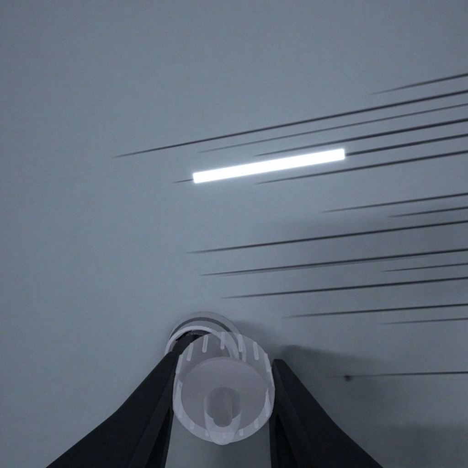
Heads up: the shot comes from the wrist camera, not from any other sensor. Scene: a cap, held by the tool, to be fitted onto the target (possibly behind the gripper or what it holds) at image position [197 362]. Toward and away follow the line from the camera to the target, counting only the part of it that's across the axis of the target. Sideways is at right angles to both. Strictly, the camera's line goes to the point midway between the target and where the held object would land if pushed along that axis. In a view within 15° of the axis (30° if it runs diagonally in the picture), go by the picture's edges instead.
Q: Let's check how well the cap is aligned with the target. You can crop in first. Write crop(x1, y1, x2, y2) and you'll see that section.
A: crop(150, 248, 370, 468)
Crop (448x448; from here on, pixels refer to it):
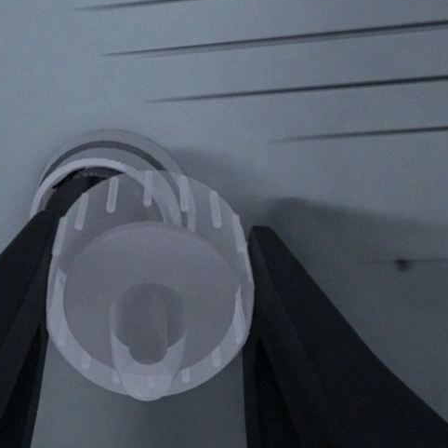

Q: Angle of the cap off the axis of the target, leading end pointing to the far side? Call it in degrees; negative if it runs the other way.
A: -2

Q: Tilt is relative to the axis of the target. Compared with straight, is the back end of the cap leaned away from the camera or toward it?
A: Away from the camera

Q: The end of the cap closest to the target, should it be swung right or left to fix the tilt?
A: It should be swung right.
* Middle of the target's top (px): [96, 233]
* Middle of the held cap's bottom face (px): [150, 257]
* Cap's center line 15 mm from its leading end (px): [148, 328]
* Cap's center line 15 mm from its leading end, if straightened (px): [124, 312]
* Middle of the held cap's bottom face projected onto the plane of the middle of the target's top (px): [158, 240]
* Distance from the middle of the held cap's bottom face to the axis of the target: 10.6 mm
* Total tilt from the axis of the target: 15°
